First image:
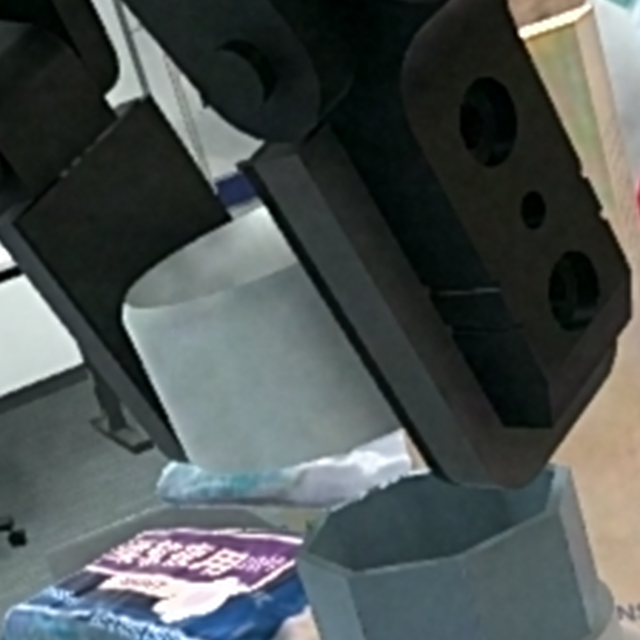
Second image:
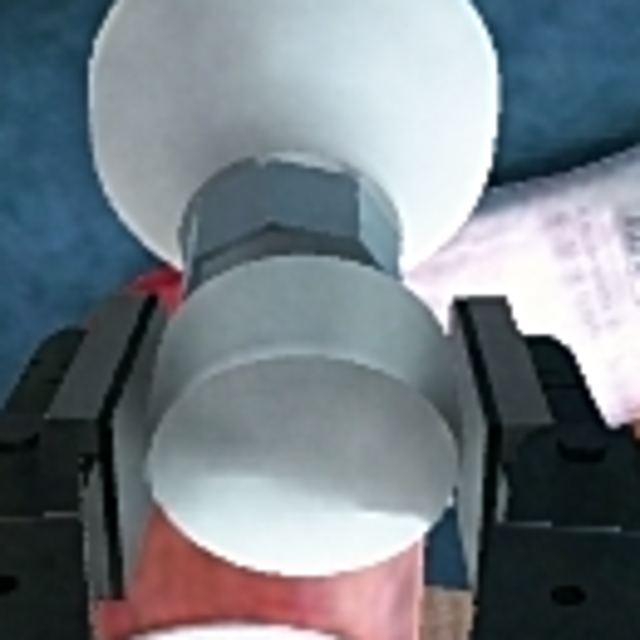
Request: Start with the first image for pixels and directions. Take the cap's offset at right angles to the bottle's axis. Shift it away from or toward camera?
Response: Away

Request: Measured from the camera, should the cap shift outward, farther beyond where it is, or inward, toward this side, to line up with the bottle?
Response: Outward

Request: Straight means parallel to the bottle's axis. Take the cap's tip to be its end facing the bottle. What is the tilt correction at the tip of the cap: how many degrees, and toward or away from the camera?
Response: 4.6° toward the camera

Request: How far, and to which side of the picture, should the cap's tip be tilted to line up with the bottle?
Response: 4.4° to the left

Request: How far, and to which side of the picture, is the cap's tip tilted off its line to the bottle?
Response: 4.4° to the right

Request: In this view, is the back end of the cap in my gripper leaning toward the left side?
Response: Yes

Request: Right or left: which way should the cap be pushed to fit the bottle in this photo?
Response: It should be pushed to the right.

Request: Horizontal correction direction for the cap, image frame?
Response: right
